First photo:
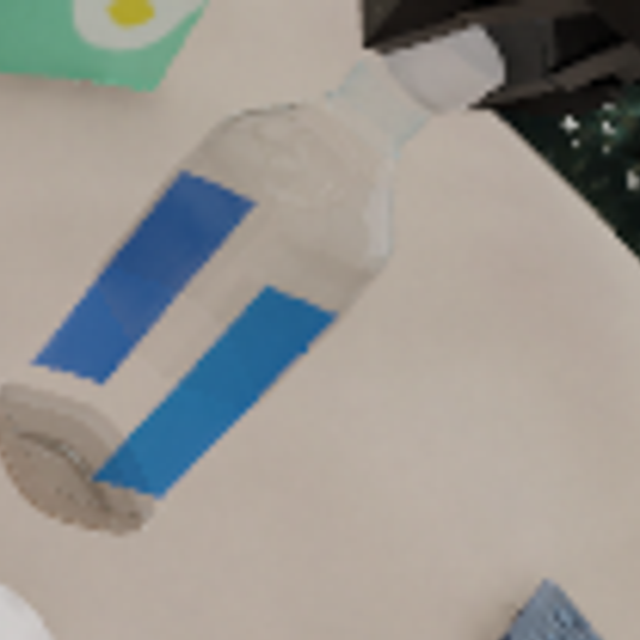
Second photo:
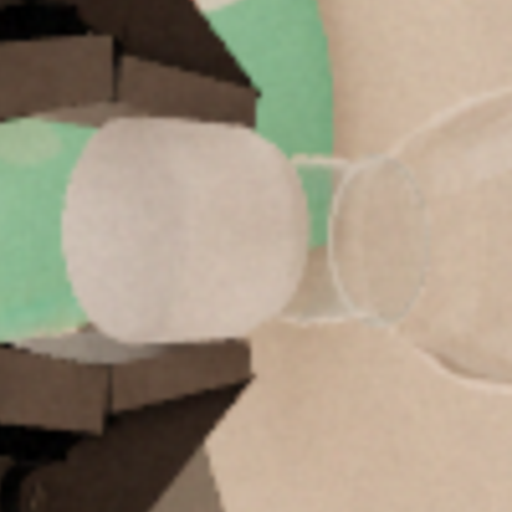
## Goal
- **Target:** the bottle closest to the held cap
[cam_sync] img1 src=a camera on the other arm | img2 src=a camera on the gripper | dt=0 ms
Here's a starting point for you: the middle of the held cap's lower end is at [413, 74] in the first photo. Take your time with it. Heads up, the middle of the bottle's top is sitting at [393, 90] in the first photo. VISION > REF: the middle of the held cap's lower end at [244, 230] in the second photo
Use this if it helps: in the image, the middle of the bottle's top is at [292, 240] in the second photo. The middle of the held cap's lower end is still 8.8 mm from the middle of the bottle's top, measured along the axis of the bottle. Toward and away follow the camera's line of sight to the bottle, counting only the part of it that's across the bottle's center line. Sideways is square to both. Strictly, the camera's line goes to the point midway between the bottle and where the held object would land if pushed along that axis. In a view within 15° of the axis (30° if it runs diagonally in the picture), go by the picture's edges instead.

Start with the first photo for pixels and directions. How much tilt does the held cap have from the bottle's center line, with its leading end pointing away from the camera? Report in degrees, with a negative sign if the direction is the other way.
12
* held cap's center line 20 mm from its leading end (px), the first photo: [458, 44]
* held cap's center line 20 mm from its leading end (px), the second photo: [143, 229]
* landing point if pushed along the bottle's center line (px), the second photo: [293, 230]
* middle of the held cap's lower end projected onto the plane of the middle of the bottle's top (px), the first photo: [397, 93]
